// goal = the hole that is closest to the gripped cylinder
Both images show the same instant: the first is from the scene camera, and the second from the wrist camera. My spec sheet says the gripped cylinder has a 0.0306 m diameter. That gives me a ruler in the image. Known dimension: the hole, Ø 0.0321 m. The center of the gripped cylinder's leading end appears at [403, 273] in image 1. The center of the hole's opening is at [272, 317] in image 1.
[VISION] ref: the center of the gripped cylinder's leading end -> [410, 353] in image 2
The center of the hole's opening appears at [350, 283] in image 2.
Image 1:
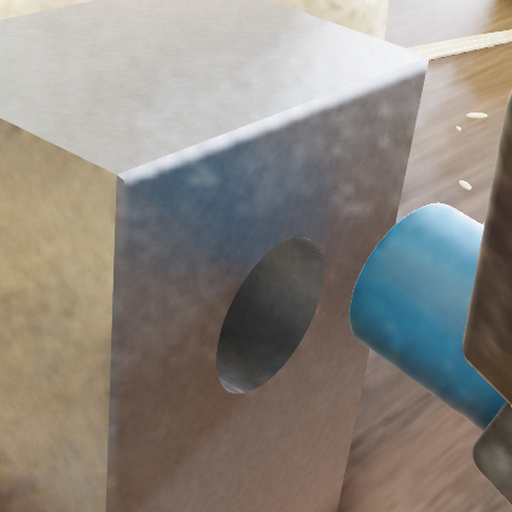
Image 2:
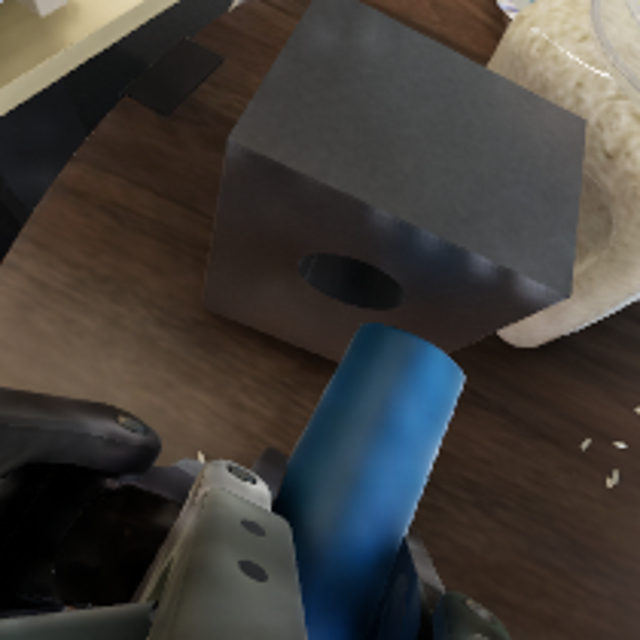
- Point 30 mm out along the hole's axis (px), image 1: [407, 387]
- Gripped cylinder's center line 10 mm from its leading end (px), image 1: [442, 299]
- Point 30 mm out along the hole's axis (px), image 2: [313, 387]
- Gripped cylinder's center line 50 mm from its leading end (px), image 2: [313, 563]
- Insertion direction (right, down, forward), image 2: [0.28, -0.79, 0.55]
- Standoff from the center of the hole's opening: 15.1 mm
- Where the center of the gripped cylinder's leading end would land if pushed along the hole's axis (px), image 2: [424, 301]
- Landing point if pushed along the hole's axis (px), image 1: [338, 243]
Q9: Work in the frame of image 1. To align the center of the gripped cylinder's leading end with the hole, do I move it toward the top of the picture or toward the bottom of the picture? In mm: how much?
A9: Down, 18.3 mm
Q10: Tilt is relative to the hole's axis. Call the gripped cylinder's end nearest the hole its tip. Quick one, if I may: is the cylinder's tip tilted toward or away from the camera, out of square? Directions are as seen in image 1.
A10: Away
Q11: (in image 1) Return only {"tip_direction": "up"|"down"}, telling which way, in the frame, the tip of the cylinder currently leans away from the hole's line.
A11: {"tip_direction": "up"}
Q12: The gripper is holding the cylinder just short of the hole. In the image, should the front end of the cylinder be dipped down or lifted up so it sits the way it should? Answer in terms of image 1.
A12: down
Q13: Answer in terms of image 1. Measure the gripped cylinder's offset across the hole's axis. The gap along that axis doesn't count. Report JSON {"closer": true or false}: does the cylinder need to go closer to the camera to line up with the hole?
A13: {"closer": true}
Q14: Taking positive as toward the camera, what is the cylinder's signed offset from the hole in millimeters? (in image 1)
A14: -11.5 mm
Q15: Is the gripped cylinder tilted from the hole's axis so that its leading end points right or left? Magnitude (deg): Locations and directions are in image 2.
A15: Right, 10°
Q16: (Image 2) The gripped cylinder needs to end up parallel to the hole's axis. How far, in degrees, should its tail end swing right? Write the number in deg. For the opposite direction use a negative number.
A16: 10
